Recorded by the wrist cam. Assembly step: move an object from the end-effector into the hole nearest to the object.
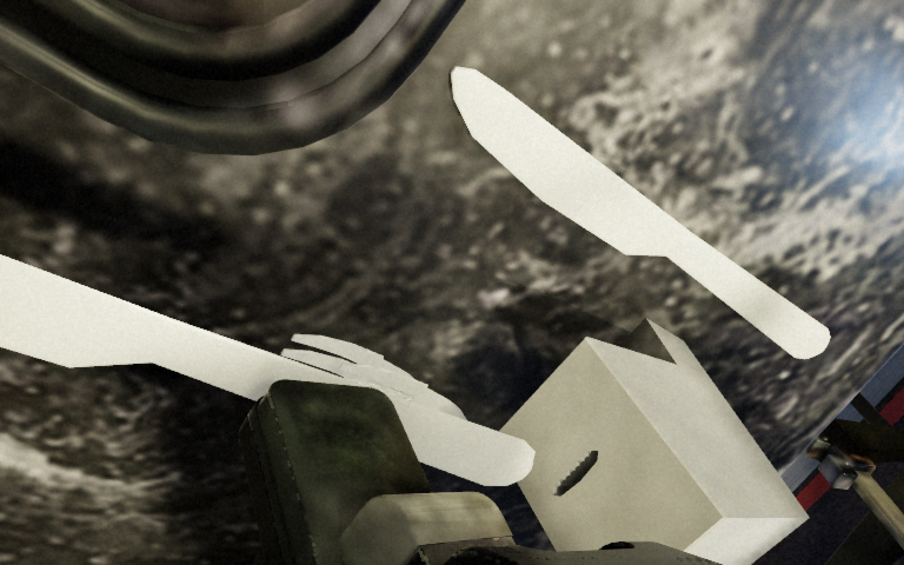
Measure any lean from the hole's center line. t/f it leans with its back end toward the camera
false
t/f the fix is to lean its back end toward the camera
true
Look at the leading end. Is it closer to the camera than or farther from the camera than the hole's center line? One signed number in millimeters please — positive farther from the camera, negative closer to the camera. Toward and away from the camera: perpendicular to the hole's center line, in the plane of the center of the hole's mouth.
-3.8
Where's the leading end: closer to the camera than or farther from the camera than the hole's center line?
Closer
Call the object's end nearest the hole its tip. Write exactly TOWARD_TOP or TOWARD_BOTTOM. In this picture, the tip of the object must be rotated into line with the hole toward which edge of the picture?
TOWARD_TOP
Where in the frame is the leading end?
[527, 471]
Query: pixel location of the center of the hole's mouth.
[575, 474]
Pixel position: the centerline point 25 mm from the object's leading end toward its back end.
[410, 432]
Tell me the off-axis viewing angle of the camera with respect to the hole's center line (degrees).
35
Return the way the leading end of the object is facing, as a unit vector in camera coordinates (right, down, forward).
[0.85, 0.37, 0.38]
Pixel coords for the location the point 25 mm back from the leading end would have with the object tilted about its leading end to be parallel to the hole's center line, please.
[430, 464]
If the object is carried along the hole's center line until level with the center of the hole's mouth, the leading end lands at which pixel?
[591, 475]
